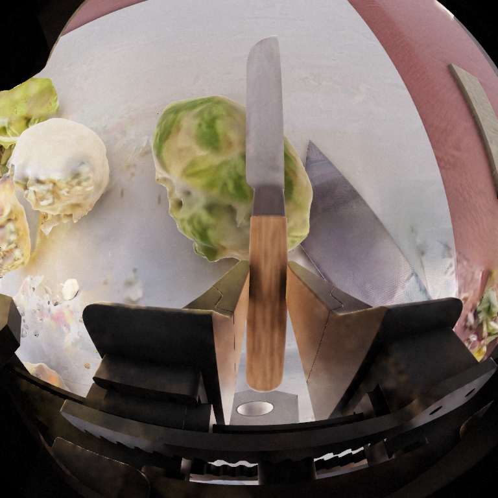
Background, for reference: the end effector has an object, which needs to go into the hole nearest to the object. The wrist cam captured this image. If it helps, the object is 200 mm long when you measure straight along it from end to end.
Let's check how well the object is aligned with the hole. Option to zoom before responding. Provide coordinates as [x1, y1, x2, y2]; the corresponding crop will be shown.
[140, 190, 390, 440]
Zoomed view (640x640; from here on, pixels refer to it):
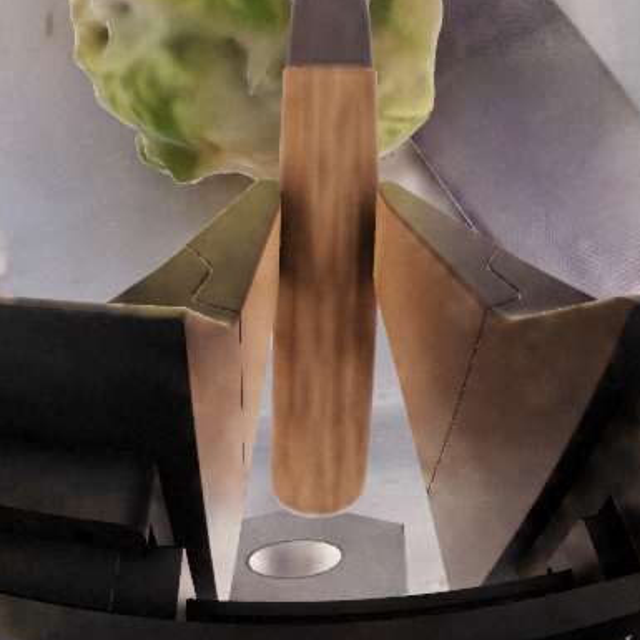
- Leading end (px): [317, 501]
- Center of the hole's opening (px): [295, 558]
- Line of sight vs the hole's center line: 56°
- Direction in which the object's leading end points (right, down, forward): [0.00, 0.99, 0.15]
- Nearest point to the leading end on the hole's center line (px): [287, 482]
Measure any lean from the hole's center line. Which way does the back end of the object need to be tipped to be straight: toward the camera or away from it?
The back end needs to be tipped away from the camera.
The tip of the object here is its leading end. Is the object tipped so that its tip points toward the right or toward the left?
Its tip points toward the left.
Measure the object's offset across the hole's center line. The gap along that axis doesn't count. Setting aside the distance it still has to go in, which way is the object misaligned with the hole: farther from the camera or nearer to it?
Nearer
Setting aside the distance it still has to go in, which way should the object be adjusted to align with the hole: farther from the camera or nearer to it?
Farther
